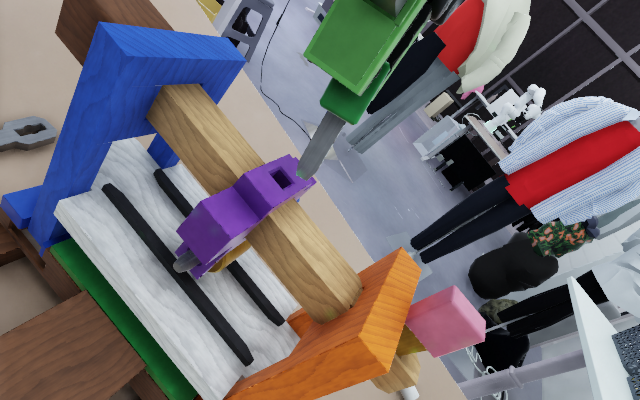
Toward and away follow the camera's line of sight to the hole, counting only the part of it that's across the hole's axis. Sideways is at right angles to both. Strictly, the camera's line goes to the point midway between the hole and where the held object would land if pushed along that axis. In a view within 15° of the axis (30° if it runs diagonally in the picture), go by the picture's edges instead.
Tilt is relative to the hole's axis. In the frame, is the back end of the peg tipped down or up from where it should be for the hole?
up
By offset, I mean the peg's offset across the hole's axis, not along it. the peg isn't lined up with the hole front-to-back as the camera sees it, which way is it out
forward, toward the camera
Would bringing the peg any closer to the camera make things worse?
Yes
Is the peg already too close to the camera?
Yes
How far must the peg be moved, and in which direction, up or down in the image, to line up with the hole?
6 mm up
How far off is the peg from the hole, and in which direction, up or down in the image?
6 mm down
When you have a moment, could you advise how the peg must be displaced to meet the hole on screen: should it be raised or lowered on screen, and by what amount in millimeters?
Raised, 6 mm
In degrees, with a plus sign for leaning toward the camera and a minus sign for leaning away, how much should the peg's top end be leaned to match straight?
+16°
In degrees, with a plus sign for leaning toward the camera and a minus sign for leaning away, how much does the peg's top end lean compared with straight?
-16°
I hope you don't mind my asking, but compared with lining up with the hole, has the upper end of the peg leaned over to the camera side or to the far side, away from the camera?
Far side
